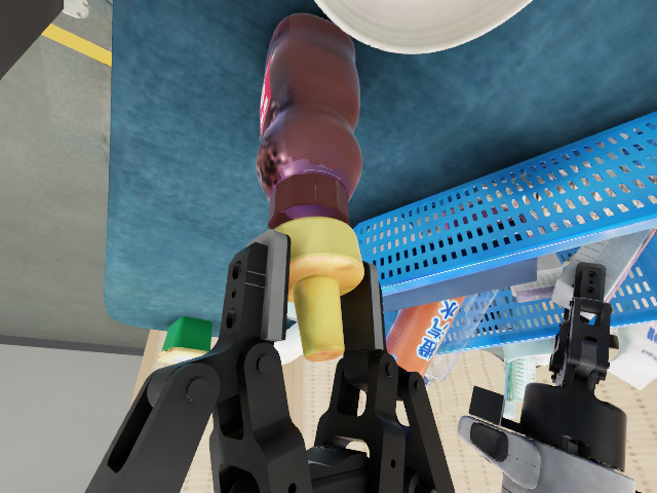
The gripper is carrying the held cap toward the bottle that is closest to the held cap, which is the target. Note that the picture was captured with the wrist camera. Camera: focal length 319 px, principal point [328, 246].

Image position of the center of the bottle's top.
[309, 228]

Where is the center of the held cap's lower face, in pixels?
[309, 244]

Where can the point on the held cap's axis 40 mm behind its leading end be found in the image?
[321, 335]

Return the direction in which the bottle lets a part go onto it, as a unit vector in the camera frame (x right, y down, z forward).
[-0.03, -0.85, 0.53]

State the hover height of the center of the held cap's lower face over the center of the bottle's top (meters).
0.005 m

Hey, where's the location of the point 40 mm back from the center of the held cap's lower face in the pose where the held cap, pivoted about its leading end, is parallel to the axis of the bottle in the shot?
[309, 336]

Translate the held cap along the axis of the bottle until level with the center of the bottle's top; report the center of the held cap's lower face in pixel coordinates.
[309, 234]

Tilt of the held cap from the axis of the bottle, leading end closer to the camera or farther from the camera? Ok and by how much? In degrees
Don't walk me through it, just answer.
Farther, 1 degree

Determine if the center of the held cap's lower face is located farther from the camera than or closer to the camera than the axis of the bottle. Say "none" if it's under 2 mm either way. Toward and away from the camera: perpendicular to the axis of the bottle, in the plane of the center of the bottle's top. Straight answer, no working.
Farther

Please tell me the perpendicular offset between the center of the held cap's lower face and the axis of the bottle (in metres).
0.004 m
